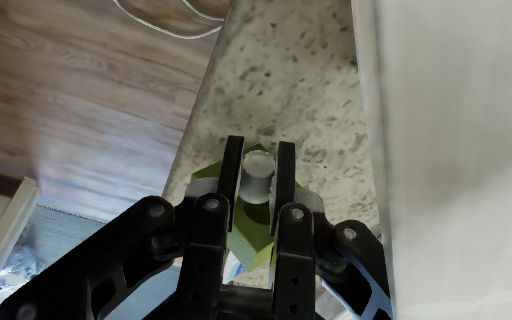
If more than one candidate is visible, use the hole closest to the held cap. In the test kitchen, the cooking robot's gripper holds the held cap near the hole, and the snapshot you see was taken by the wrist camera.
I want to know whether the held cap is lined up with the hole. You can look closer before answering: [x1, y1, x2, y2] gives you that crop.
[180, 120, 320, 260]
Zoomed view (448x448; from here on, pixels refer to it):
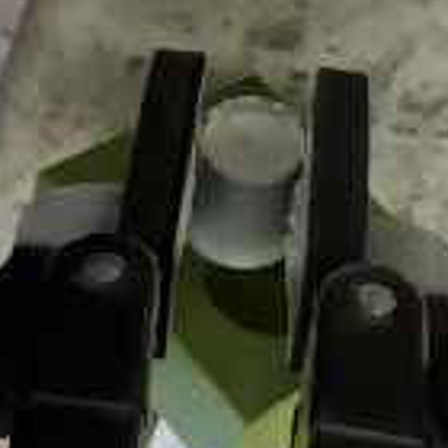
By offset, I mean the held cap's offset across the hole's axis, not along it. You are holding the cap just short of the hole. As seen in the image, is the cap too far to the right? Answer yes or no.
No
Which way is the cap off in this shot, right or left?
It's off to the left.
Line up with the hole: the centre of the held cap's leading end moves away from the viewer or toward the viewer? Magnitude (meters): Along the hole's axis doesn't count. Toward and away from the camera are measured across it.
Toward, 0.0005 m
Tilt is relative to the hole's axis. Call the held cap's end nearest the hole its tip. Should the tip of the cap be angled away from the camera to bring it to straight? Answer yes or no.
no
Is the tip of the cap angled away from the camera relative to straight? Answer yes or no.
yes
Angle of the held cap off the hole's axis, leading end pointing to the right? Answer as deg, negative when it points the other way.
7
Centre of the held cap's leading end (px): (242, 216)
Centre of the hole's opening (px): (268, 277)
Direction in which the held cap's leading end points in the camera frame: [-0.08, 0.61, 0.79]
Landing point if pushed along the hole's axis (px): (226, 257)
